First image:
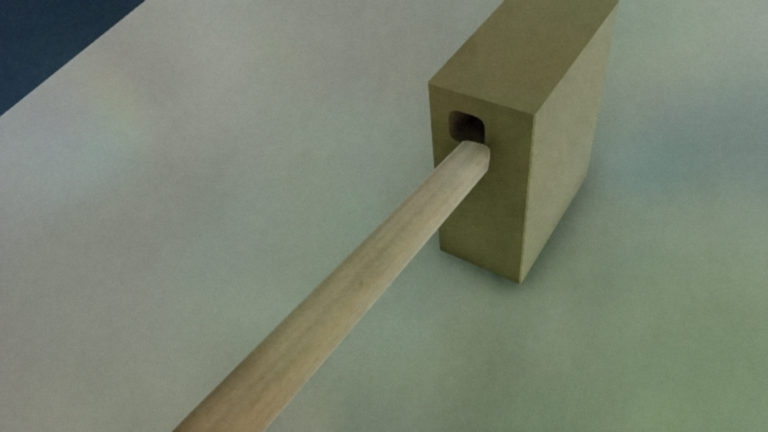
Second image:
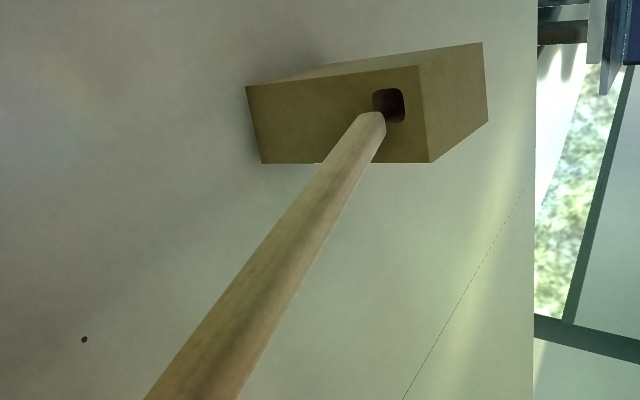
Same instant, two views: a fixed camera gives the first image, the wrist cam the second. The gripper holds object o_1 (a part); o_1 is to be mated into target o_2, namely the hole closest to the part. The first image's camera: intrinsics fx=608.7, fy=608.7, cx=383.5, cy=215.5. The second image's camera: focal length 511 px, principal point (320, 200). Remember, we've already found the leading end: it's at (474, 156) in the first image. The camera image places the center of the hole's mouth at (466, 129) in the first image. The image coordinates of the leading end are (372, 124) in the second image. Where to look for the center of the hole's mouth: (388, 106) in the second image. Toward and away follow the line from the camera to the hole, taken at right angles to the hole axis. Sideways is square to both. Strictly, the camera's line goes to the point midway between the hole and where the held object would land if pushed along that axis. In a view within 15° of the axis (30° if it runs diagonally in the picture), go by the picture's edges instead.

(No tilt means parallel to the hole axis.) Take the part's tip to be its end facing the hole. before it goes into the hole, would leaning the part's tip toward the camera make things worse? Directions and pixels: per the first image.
no
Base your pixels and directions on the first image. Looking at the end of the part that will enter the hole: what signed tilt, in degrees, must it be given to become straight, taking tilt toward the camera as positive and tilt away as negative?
17°
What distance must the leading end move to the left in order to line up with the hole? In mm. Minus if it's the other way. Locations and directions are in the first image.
+5
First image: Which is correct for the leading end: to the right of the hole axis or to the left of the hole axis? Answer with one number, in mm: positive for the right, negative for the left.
+5
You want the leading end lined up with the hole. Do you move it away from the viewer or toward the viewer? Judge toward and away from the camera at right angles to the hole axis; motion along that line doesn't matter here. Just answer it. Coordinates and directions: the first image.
Toward
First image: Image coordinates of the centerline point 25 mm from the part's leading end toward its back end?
(429, 205)
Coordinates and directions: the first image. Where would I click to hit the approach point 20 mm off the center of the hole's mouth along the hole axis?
(422, 183)
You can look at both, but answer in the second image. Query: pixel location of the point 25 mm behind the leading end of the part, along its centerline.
(350, 157)
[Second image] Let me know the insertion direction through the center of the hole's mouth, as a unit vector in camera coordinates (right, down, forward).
[0.56, -0.35, 0.75]
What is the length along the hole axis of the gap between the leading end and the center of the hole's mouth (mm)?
4
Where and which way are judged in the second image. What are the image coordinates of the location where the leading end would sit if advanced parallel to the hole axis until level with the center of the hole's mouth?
(378, 121)
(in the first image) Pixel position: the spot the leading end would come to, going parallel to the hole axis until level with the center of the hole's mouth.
(482, 146)
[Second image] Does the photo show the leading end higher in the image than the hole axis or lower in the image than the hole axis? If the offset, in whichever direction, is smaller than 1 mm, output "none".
Lower
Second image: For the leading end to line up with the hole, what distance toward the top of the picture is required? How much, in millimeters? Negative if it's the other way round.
+3
